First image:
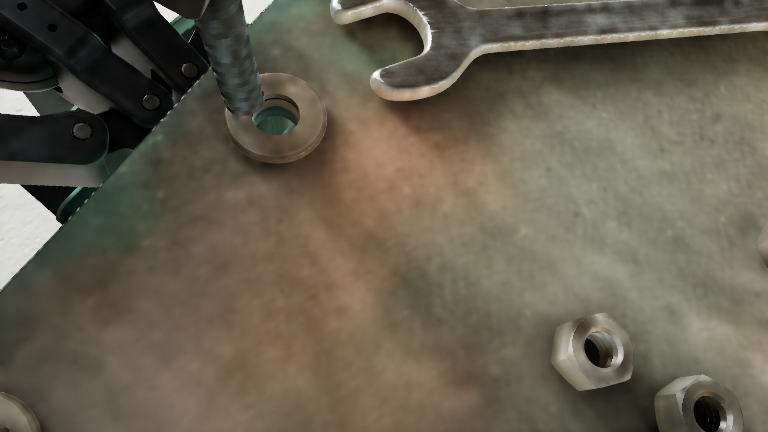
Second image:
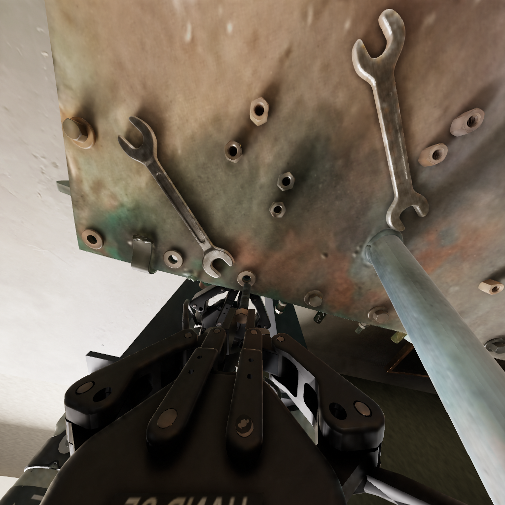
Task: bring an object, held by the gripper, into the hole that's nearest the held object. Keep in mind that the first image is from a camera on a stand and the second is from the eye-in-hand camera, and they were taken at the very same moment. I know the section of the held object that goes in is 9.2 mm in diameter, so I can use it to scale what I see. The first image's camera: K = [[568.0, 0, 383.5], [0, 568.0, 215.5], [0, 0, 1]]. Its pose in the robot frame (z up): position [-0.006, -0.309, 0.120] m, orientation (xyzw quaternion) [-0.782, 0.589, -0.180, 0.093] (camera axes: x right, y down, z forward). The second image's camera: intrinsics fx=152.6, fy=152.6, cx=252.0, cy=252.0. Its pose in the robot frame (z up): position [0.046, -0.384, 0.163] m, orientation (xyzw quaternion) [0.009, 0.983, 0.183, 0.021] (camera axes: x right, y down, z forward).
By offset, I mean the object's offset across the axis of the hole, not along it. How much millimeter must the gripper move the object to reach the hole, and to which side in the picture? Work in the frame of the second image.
1.9 mm to the left
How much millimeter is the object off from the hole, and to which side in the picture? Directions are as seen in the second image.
1.9 mm to the right
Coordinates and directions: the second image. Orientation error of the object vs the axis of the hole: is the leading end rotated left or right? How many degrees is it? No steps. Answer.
right, 1.2 degrees
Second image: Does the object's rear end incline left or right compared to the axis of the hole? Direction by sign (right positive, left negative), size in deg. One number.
-1.2
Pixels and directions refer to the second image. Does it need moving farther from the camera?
No.
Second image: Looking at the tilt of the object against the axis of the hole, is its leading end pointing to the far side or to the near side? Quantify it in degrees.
near side, 9.6 degrees
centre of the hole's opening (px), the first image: (275, 114)
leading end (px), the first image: (245, 101)
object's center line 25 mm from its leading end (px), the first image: (220, 19)
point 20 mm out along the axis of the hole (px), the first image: (275, 62)
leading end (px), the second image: (247, 285)
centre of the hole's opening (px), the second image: (246, 279)
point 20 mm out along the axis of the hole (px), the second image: (245, 288)
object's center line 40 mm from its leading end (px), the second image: (242, 313)
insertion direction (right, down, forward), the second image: [0.04, -0.36, 0.93]
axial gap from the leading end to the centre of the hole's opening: 2.9 mm
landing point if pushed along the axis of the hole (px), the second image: (247, 284)
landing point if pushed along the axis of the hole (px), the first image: (246, 108)
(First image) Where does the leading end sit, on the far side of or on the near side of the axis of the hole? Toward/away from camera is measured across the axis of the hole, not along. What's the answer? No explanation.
far side
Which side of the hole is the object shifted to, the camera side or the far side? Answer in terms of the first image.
The far side, 1.7 mm.
